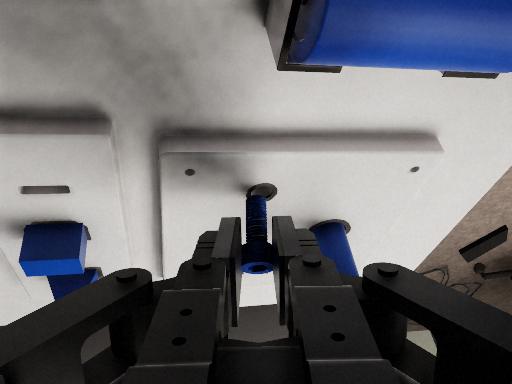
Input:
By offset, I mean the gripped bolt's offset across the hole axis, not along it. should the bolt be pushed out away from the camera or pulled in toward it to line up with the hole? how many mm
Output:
pushed out away from the camera, 1.9 mm
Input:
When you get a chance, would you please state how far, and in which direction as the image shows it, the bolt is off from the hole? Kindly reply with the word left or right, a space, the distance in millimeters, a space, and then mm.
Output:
left 2.8 mm
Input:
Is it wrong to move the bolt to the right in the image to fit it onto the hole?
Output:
No
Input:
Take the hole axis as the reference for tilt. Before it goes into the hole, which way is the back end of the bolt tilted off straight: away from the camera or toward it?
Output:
The back end is tilted 5° away from the camera.
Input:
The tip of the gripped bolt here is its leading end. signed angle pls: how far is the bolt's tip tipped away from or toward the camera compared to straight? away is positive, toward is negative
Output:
-5°
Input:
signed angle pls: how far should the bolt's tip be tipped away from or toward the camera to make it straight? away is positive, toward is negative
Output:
+5°
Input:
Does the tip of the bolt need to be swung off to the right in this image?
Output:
No.
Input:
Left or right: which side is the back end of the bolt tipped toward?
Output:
Left
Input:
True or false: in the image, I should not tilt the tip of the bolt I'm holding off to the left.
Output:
False
